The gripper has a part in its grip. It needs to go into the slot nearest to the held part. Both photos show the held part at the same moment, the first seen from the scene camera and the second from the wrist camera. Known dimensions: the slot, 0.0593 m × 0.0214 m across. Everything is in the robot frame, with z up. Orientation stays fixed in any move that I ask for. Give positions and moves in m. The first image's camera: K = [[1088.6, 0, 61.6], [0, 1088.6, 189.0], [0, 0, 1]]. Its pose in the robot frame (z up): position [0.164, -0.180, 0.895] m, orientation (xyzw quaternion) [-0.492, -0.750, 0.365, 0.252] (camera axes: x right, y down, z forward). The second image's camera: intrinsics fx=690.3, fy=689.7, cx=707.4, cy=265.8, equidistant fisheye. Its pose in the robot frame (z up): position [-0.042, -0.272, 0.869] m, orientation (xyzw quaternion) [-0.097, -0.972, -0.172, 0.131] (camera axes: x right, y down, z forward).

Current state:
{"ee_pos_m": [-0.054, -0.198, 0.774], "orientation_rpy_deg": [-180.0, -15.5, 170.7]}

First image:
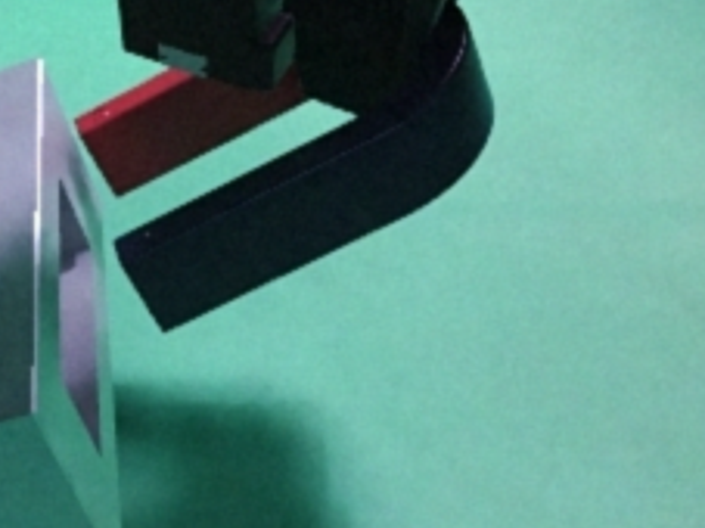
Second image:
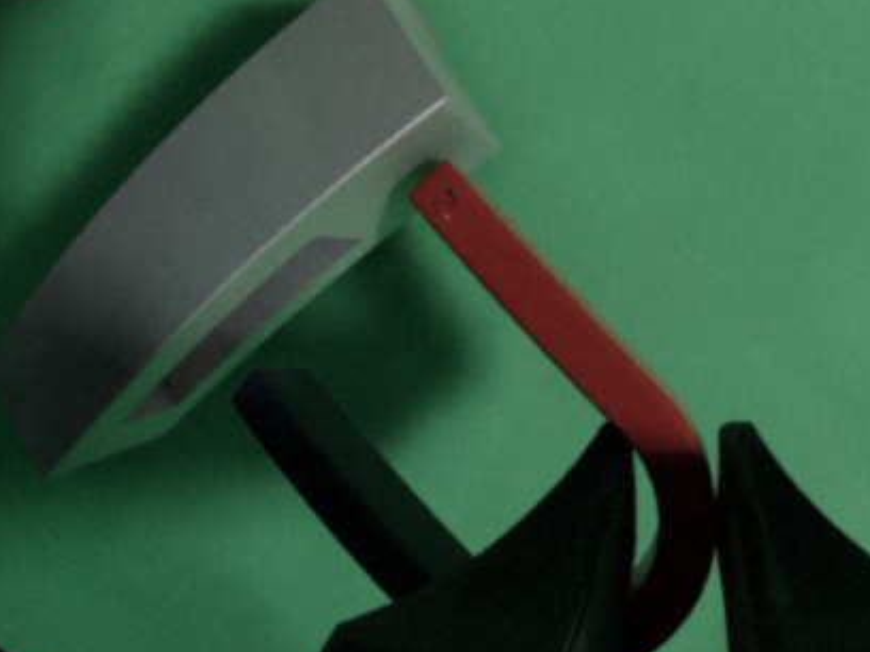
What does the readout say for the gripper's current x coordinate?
-0.054 m

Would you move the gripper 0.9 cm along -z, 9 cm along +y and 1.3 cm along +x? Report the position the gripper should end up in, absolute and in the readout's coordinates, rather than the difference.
[-0.041, -0.108, 0.765]
